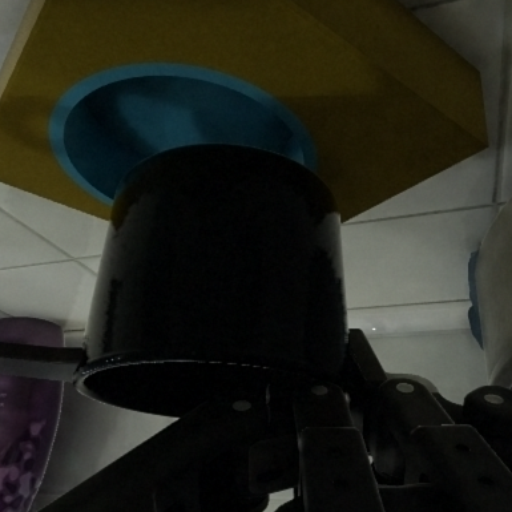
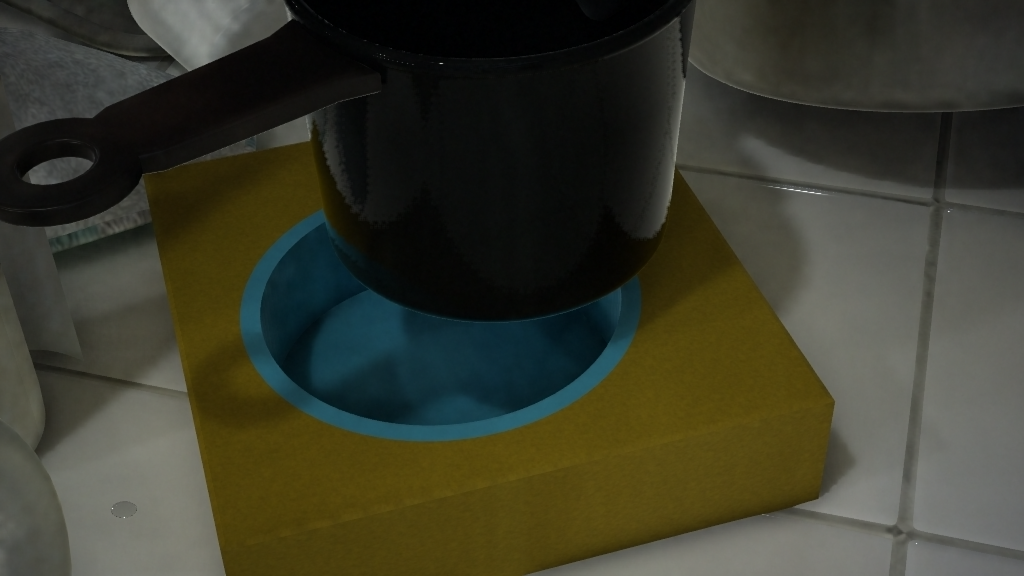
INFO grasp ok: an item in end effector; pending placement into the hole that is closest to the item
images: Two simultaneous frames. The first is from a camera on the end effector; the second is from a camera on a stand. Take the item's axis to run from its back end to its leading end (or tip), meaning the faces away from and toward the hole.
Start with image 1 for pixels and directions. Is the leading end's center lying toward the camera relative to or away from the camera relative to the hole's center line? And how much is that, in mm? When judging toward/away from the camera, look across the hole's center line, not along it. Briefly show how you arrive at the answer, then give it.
Image 1: leading end at (228, 208), hole at (186, 164)
Image 2: leading end at (498, 221), hole at (441, 296)
Let g be the gap along the axis, d the offset away from image 1's camera, and s the offset to the right in image 1
s ≈ 14.8 mm
In image 1 it looks 11.7 mm out along the axis: 0.82 g + 0.57 d - 0.03 s = 11.7
In image 2 it looks 14.9 mm out along the axis: 0.76 g - 0.48 d + 0.44 s = 14.9
Solving: g = 12.8 mm, d = 2.8 mm
Answer: Away, 2.8 mm
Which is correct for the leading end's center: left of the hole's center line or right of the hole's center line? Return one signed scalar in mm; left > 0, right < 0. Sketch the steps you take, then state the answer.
Leading end at (228, 208), hole at (186, 164)
Gap along the axis ≈ 12.9 mm
Pushed straight in, it lands at (231, 174)
Its miss has a component of 46.0 px right
Scale that way ≈ 3.1 px/mm
Offset = 46.0 / 3.1 = 14.8 mm
Answer: -14.8
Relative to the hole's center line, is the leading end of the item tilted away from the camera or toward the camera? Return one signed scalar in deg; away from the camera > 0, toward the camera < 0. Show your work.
If it were straight, the item would be seen about 59° from end-on
It's seen about 58° from end-on
Its back end leans 59 - 58 = 1° toward the camera, so its leading end points away from the camera
Answer: 1
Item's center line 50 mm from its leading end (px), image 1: (218, 358)
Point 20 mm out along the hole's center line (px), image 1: (179, 218)
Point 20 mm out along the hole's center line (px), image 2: (436, 221)
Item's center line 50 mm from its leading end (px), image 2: (490, 7)
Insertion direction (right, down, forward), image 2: [0.02, 0.76, 0.65]
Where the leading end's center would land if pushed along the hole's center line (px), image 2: (499, 268)
